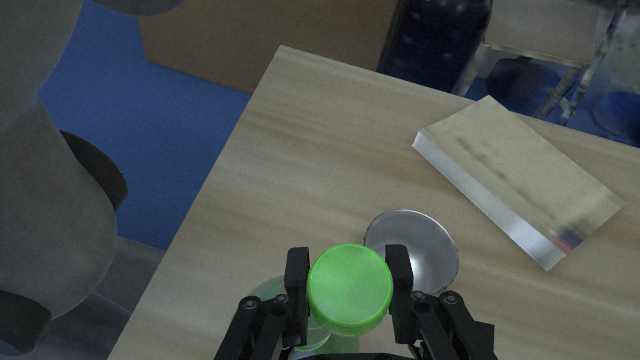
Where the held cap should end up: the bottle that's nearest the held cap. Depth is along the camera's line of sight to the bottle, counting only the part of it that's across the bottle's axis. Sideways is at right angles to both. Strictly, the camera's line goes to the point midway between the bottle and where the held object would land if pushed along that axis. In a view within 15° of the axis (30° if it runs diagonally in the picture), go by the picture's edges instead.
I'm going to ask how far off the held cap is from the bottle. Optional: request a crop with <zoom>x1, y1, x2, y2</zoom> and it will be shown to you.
<zoom>220, 160, 420, 360</zoom>
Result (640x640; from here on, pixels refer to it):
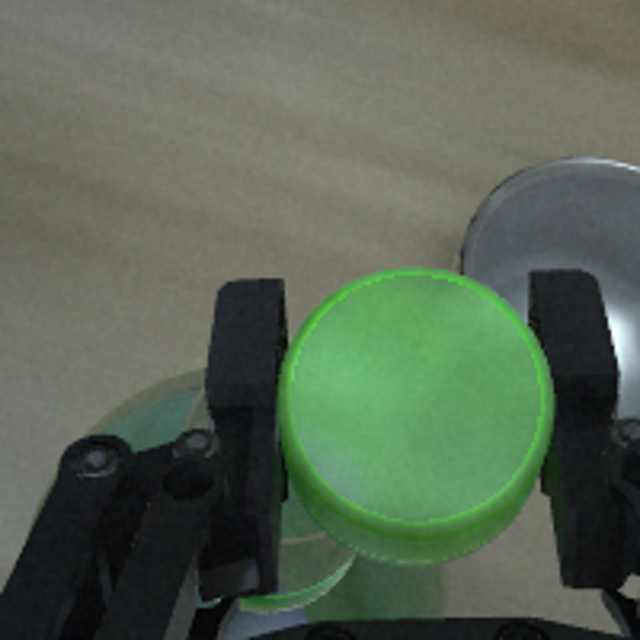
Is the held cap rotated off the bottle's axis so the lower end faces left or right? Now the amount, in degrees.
7.2° right
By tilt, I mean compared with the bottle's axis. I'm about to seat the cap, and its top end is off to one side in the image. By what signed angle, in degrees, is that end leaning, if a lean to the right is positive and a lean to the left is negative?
-7.2°
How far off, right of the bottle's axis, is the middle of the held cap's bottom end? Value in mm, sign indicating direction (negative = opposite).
13.0
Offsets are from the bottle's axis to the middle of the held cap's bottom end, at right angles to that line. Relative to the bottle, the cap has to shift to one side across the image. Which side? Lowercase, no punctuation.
left
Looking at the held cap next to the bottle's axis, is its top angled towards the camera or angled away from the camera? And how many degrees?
12.3° towards
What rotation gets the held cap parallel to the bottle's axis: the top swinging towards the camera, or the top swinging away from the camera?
away
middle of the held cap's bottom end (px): [411, 432]
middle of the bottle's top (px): [286, 447]
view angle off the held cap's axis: 13.7°
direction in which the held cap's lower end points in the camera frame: [0.06, 0.47, 0.88]
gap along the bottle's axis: 6.7 mm
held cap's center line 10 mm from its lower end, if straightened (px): [428, 397]
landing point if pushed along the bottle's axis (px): [401, 454]
